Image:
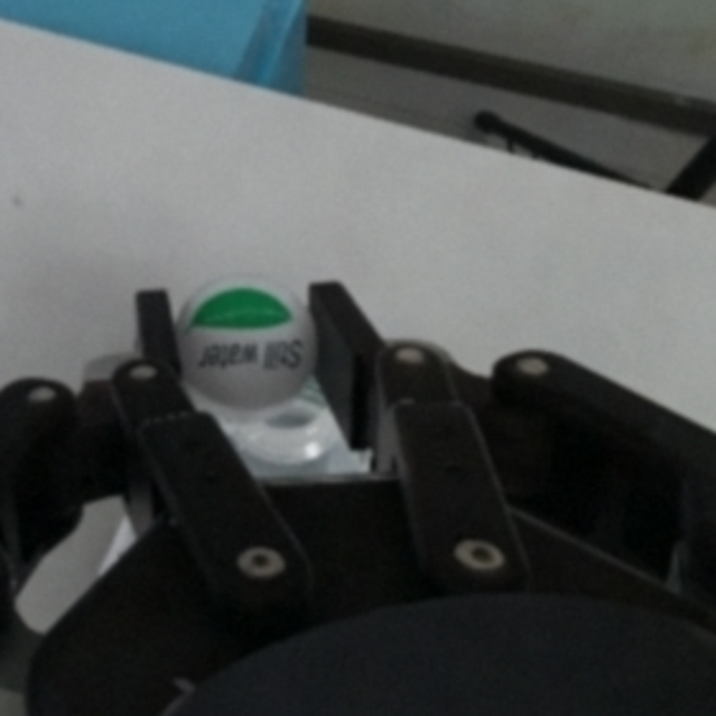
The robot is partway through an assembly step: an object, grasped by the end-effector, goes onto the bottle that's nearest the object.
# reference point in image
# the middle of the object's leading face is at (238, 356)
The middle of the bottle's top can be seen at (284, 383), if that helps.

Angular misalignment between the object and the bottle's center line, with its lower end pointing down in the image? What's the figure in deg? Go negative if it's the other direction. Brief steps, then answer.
Lower end at (238, 356)
10 mm back along its center line: (243, 345)
If it were straight, that would be at (236, 344)
The difference has a component of 1.1 px down in the image
At about 4.32 px/mm, that's 1.1 / 4.32 = 0.3 mm
Its top leans asin(0.3 / 10) = 2° that way, so its lower end points up in the image
Answer: -2
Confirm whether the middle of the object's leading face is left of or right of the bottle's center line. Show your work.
Lower end at (238, 356), bottle at (284, 383)
Gap along the axis ≈ 4.9 mm
Pushed straight on, it lands at (238, 361)
Its miss has a component of 44.2 px left
Scale that way ≈ 4.29 px/mm
Offset = 44.2 / 4.29 = 10.3 mm
Answer: Left
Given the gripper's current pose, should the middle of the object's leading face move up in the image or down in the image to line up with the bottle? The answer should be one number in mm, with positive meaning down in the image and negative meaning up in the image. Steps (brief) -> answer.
Lower end at (238, 356), bottle at (284, 383)
Gap along the axis ≈ 4.9 mm
Pushed straight on, it lands at (238, 361)
Its miss has a component of 23.8 px up in the image
Scale that way ≈ 4.13 px/mm
Offset = 23.8 / 4.13 = 5.8 mm
Answer: 5.8
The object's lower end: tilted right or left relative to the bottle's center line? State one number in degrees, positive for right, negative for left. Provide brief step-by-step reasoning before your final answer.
Lower end at (238, 356)
10 mm back along its center line: (243, 345)
If it were straight, that would be at (236, 344)
The difference has a component of 6.7 px right
At about 4.52 px/mm, that's 6.7 / 4.52 = 1.5 mm
Its top leans asin(1.5 / 10) = 9° that way, so its lower end points left
Answer: -9
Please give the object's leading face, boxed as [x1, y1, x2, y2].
[168, 290, 308, 425]
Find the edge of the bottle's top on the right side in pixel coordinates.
(341, 380)
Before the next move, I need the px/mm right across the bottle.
4.4
